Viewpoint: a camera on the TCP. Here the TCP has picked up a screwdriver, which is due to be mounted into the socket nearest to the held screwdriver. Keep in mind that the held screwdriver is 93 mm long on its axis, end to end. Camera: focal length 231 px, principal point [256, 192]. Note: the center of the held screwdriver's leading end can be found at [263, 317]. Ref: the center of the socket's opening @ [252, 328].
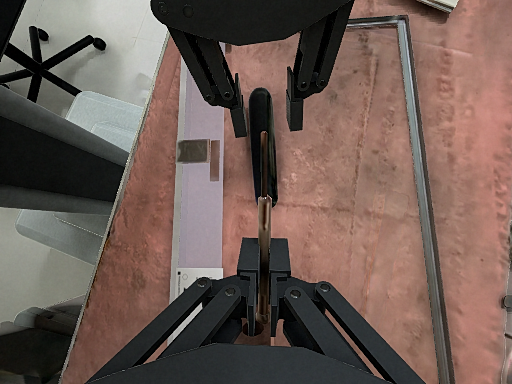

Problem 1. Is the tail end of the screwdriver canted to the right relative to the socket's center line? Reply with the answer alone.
yes

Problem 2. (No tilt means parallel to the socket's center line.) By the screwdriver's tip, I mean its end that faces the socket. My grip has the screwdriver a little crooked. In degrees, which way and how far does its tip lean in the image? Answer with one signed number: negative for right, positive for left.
2°

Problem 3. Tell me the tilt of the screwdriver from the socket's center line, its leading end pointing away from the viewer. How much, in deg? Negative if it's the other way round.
19

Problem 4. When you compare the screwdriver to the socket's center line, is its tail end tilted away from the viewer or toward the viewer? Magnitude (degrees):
toward, 19°

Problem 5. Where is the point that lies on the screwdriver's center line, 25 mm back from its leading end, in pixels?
[264, 281]

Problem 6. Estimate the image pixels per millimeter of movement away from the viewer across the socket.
1.4

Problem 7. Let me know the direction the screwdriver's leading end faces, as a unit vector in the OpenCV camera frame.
[0.01, 0.90, 0.43]

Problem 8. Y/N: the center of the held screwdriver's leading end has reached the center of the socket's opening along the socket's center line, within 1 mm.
no

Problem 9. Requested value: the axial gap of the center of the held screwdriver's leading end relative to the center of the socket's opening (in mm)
5.7 mm

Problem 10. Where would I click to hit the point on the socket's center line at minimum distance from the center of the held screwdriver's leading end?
[252, 317]

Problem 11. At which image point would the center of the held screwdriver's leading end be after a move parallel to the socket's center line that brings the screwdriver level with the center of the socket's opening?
[264, 328]

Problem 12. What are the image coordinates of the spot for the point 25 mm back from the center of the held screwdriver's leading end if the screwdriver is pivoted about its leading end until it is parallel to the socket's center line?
[260, 271]
